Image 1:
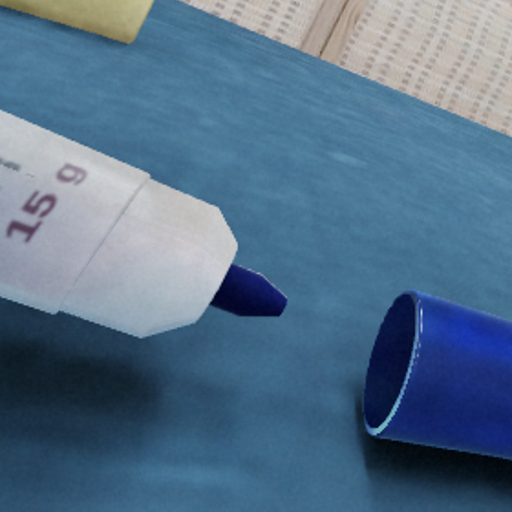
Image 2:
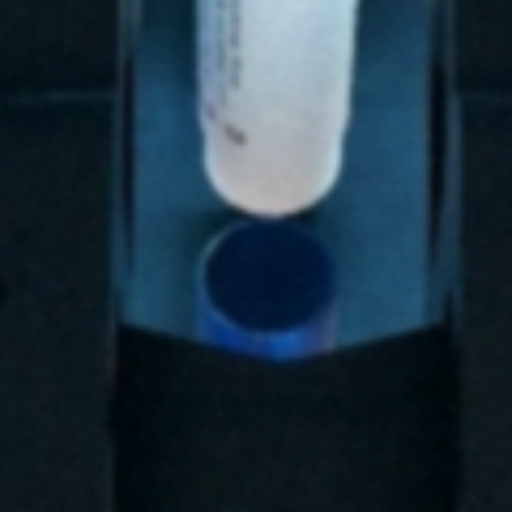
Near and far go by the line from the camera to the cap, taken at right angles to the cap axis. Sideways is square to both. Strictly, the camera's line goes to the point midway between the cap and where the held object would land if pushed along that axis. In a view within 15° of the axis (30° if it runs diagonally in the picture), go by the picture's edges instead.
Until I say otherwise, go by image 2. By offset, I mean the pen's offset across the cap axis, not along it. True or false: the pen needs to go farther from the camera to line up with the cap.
True
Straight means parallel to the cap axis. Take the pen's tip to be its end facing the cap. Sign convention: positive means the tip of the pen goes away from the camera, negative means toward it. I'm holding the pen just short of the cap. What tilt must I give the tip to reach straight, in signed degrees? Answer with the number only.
-6
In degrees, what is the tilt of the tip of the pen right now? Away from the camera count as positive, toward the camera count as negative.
+6°
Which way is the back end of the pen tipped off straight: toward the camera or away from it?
The back end is tipped toward the camera.
